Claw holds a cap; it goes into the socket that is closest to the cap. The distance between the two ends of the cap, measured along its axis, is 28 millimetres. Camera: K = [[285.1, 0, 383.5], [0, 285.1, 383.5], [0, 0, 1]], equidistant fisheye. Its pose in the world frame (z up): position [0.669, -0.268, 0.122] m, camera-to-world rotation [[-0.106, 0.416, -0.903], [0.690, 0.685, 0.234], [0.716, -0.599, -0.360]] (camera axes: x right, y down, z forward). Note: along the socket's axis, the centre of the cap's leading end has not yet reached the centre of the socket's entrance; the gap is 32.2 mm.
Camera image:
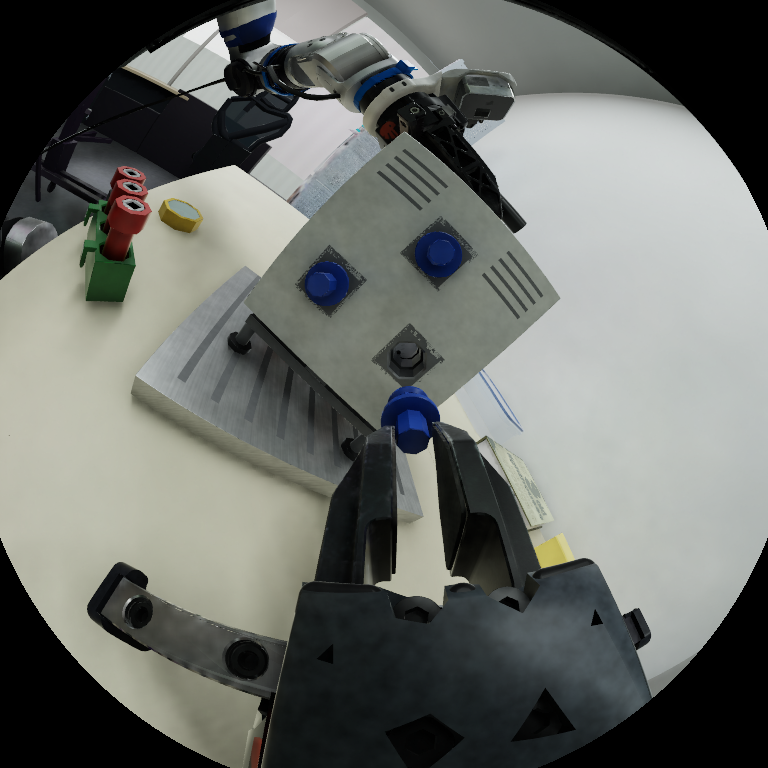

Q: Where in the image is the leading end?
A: (408, 402)

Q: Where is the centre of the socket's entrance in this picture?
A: (406, 360)

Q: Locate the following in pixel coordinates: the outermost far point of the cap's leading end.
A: (407, 419)

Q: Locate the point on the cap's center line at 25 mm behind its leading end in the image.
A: (412, 437)

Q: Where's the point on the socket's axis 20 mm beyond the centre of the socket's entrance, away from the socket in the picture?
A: (406, 372)

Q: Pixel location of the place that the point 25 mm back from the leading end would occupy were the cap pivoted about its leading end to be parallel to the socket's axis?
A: (407, 432)

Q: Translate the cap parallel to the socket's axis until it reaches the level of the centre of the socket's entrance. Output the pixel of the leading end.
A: (408, 377)

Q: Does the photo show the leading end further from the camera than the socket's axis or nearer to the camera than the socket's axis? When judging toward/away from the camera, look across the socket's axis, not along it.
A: further

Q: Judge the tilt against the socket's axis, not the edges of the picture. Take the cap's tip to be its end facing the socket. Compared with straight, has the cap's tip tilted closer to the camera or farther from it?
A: Closer to the camera.

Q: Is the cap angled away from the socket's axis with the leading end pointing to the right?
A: no

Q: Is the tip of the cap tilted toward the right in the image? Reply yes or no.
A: no

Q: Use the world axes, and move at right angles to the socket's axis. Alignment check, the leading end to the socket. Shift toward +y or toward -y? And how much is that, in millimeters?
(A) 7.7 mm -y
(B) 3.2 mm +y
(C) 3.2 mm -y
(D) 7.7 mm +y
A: A

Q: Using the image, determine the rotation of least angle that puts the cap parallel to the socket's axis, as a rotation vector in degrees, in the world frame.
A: [0, 0, -6]

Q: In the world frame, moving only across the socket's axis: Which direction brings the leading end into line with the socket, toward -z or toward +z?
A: +z

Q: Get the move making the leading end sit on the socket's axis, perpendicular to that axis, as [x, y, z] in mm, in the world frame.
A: [-0.6, -7.7, 5.6]

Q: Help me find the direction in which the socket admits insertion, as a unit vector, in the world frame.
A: [-1.00, 0.03, -0.06]
